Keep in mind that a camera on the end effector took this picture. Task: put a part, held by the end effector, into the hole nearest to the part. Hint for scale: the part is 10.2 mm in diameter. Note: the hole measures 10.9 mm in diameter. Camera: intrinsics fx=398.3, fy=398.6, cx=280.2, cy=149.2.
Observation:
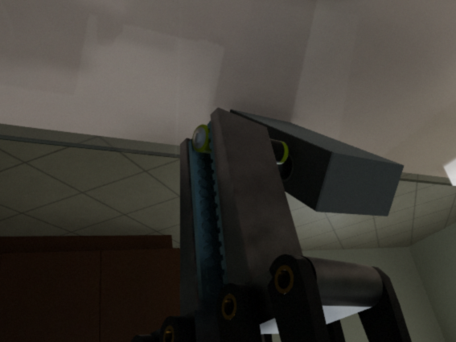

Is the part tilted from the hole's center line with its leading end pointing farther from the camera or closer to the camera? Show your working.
Leading end at (280, 153)
30 mm back along its center line: (227, 143)
If it were straight, that would be at (219, 143)
The difference has a component of 6.5 px closer to the camera
At about 1.16 px/mm, that's 6.5 / 1.16 = 5.6 mm
Its back end leans asin(5.6 / 30) = 11° that way, so its leading end points farther from the camera
Answer: farther
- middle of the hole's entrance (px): (284, 167)
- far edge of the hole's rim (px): (277, 166)
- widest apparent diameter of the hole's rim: 25 px
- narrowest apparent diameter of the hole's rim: 14 px
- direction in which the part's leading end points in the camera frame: [0.69, 0.13, 0.72]
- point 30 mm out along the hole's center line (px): (224, 159)
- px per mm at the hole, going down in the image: 2.2
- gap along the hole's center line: 3.3 mm
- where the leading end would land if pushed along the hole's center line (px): (286, 154)
